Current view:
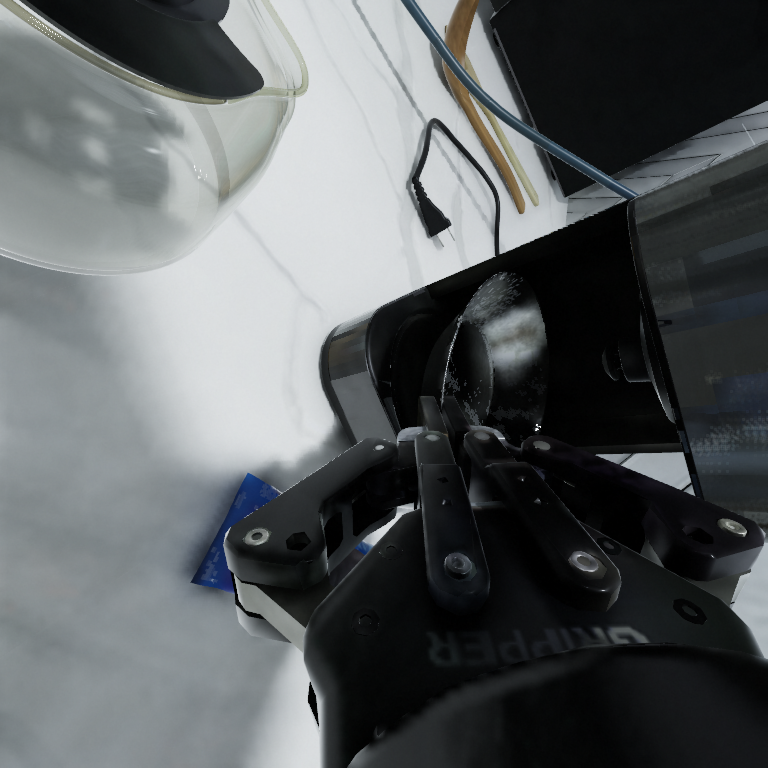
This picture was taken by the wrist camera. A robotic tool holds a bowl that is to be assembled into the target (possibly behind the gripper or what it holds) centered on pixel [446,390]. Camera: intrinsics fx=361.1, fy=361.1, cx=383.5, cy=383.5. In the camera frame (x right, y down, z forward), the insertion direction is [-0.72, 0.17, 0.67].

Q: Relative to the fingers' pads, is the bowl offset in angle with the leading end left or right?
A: left
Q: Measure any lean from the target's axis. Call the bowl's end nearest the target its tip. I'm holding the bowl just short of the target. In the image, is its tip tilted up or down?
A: Up
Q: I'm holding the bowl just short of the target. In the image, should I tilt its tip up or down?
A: Down
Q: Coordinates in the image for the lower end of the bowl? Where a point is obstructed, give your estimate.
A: (461, 390)
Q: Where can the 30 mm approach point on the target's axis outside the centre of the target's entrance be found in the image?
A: (485, 383)
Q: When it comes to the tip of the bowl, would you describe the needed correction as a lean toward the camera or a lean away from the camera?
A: Toward
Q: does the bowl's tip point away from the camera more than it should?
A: yes
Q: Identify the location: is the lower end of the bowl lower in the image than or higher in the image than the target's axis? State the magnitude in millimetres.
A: lower, 2 mm
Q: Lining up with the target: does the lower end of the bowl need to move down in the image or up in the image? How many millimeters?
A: up, 2 mm
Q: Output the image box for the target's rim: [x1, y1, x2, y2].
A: [391, 308, 488, 476]
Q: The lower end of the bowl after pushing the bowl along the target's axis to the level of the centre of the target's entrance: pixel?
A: (430, 396)
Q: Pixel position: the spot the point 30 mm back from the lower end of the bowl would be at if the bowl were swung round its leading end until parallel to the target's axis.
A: (508, 382)
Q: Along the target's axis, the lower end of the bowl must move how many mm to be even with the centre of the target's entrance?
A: 23 mm
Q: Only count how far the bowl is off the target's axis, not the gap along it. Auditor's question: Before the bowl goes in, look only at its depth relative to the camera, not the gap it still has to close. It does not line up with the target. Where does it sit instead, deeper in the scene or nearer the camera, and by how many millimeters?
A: Nearer the camera, 20 mm
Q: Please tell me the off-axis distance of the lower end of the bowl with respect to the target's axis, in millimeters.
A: 20 mm
